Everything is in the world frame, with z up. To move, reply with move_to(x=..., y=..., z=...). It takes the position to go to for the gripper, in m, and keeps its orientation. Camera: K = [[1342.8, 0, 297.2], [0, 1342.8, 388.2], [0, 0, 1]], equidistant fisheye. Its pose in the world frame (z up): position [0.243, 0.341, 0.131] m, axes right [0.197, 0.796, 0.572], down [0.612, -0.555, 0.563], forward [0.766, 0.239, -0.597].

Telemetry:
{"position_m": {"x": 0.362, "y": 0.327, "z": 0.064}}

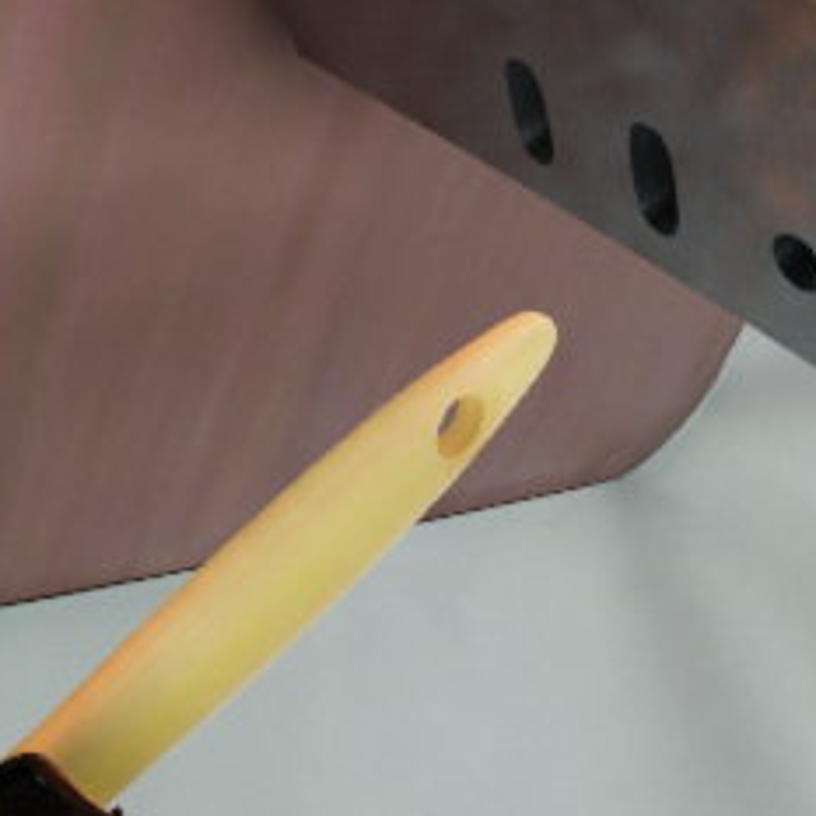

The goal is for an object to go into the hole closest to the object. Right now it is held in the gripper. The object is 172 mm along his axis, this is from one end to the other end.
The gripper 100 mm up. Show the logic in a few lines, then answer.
Now at {"x": 0.362, "y": 0.327, "z": 0.064}
Move by {"x": 0.000, "y": 0.000, "z": 0.100}
x: 0.362 + 0.000 = 0.362
y: 0.327 + 0.000 = 0.327
z: 0.064 + 0.100 = 0.164
So: move_to(x=0.362, y=0.327, z=0.164)
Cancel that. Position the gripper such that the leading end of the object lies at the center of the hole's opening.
move_to(x=0.359, y=0.350, z=0.059)
